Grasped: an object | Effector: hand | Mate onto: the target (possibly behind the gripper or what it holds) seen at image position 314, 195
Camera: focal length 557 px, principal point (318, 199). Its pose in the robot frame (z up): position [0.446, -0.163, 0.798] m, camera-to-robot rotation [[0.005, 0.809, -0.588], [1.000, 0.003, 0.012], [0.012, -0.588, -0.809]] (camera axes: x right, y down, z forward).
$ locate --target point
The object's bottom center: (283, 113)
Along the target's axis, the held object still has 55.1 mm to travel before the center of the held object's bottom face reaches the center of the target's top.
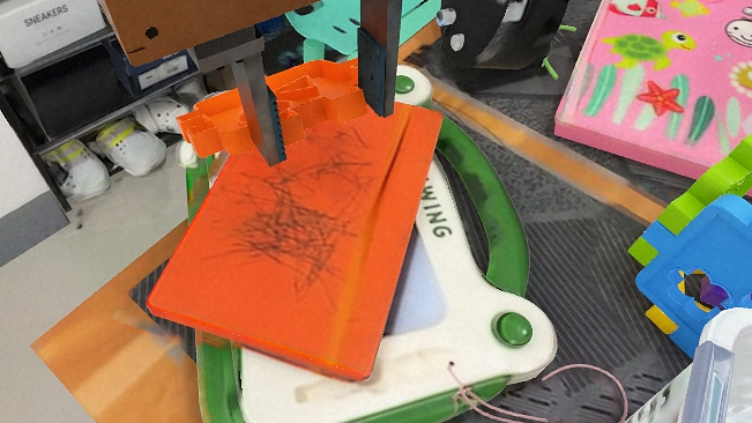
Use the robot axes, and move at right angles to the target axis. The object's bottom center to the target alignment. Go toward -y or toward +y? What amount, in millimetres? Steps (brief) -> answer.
Move to the right ≈ 18.8 mm, along [-0.03, 1.00, 0.00]
Move further from the camera ≈ -21.9 mm, along [-1.00, -0.03, 0.00]
y: 18.8 × 1.0 + -21.9 × -0.03 = 19.5 mm
Final answer: +y, 19.5 mm
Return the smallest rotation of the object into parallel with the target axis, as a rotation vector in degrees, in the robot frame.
[-16, 27, 0]
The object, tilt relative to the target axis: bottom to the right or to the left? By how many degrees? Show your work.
Bottom at (283, 113)
10 mm back along its center line: (278, 98)
If it were straight, that would be at (282, 101)
The difference has a component of 4.2 px to the left
At about 1.67 px/mm, that's 4.2 / 1.67 = 2.5 mm
Its back end leans asin(2.5 / 10) = 14° that way, so its bottom points to the right
Final answer: right, 14°
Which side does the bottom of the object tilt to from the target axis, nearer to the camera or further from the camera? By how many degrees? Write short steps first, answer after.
If it were straight, the object would be seen about 45° from end-on
It's seen about 74° from end-on
Its back end leans 74 - 45 = 29° further from the camera, so its bottom points nearer to the camera
Final answer: nearer, 29°
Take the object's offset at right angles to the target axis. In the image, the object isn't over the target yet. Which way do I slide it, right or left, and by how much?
Right, 18.8 mm
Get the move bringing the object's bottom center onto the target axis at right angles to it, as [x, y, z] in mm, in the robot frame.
[21.2, 19.6, 0.0]
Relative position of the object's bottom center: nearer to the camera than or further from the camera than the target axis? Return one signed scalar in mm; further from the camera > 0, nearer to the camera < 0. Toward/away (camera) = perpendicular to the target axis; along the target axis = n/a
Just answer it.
21.9
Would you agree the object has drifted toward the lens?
No
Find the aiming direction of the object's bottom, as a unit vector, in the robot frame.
[0.45, 0.27, -0.85]
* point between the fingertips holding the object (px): (322, 125)
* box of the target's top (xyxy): [145, 71, 445, 377]
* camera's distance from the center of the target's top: 37.2 cm
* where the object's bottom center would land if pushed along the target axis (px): (286, 170)
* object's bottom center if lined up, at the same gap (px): (315, 139)
